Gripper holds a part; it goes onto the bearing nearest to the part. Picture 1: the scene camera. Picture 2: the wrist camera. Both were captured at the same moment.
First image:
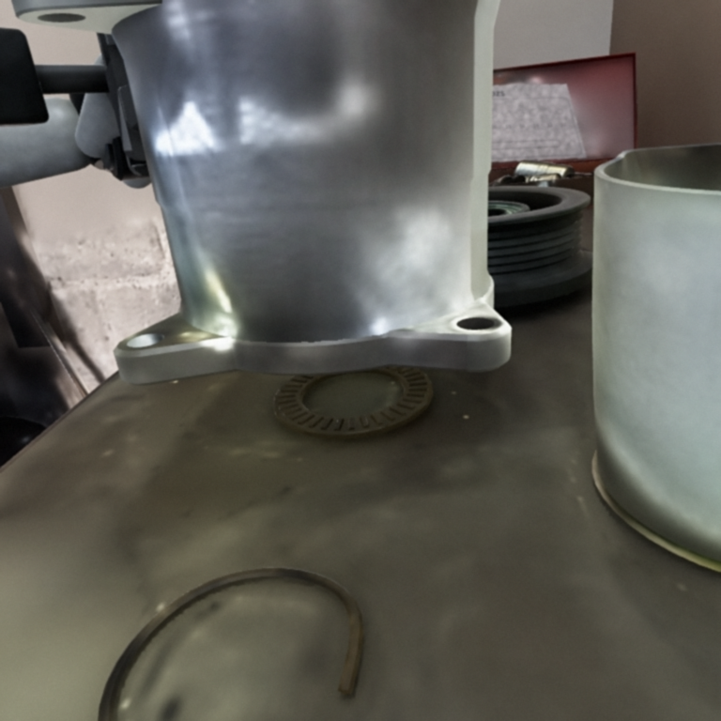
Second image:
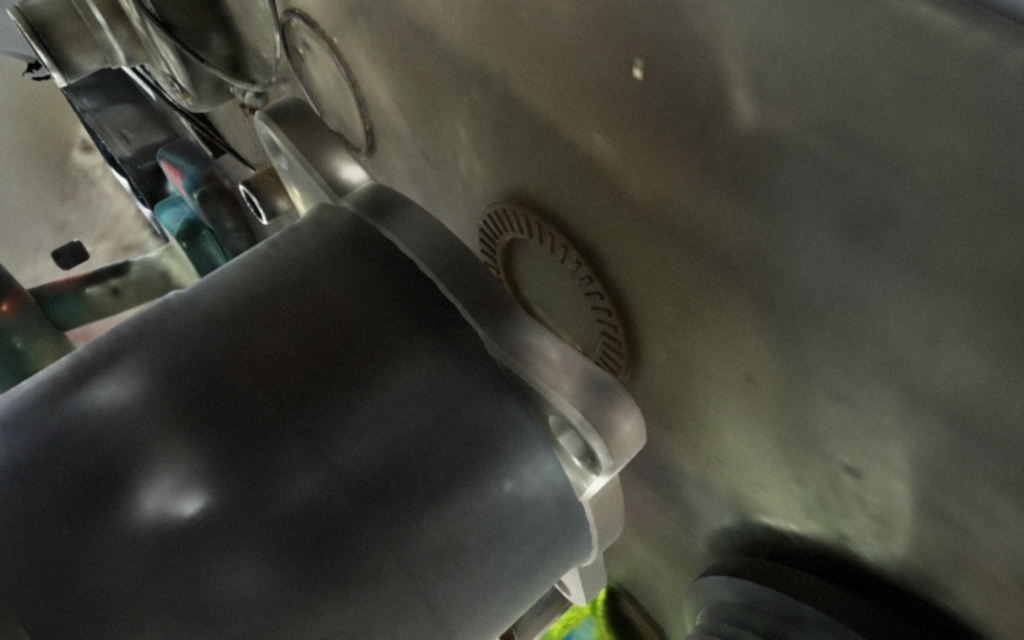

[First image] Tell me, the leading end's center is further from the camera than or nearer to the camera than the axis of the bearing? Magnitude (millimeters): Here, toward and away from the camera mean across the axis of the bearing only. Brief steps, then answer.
The first image: leading end at (337,314), bearing at (352,388)
The second image: leading end at (463,361), bearing at (544,301)
Let g be the gap along the axis, d the offset away from the first image's camera, and s the offset to the right in the first image
s ≈ -2.2 mm
In the first image it looks 29.6 mm out along the axis: 0.89 g + 0.45 d = 29.6
In the second image it looks 0.2 mm across the axis (down is positive): 0.77 d + 0.64 s = 0.2
Solving: g = 32.2 mm, d = 2.1 mm
Final answer: 2.1 mm further

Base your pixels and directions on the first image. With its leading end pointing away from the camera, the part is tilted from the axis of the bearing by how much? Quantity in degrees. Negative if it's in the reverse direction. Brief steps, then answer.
If it were straight, the part would be seen about 71° from end-on
It's seen about 72° from end-on
Its rear end leans 72 - 71 = 1° further from the camera, so its leading end points nearer to the camera
Final answer: -1

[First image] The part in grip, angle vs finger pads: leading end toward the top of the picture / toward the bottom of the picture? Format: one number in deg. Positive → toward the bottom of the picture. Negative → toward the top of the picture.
90
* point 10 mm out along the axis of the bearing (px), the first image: (349,366)
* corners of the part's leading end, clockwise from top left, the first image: (108,388), (244,278), (483,267), (516,382)
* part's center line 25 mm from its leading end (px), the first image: (331,251)
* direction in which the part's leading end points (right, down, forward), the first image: [0.08, 0.91, 0.40]
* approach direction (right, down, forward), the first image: [0.10, 0.91, 0.41]
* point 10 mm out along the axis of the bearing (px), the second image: (519,320)
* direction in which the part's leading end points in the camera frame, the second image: [0.75, -0.56, 0.35]
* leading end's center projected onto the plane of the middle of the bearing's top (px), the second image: (548,299)
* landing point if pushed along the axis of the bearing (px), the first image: (346,386)
